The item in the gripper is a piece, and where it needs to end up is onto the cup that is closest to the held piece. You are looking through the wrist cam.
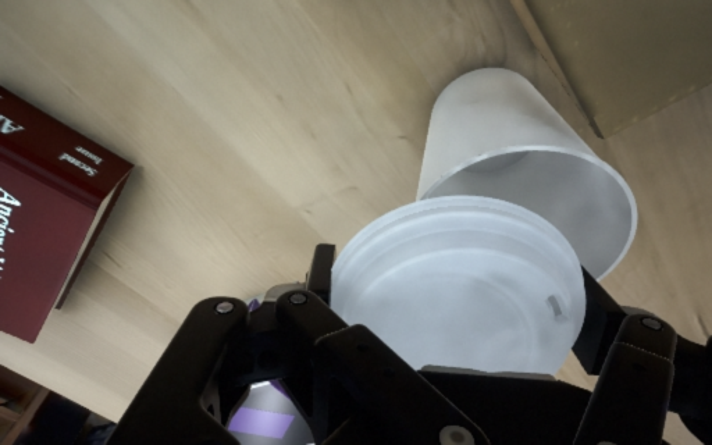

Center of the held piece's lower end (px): (450, 308)
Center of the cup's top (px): (515, 240)
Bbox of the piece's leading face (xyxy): [324, 195, 583, 393]
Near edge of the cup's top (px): (506, 147)
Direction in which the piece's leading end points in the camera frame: [0.05, -0.49, 0.87]
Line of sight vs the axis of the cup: 43°
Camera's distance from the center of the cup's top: 16.3 cm
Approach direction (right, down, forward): [0.11, -0.64, 0.76]
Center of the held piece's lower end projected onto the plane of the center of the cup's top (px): (446, 257)
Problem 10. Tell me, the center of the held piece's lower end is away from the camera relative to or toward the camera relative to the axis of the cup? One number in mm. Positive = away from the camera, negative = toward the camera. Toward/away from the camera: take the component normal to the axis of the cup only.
3
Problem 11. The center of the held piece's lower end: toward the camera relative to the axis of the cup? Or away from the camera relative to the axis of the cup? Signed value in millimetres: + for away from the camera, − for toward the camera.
3
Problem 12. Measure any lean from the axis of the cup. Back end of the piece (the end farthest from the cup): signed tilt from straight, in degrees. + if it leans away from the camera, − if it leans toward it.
-9°
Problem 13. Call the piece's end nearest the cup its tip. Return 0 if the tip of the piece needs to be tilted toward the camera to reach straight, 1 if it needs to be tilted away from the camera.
0
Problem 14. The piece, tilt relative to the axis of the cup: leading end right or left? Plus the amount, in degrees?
Left, 6°
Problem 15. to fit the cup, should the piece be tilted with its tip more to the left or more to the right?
right
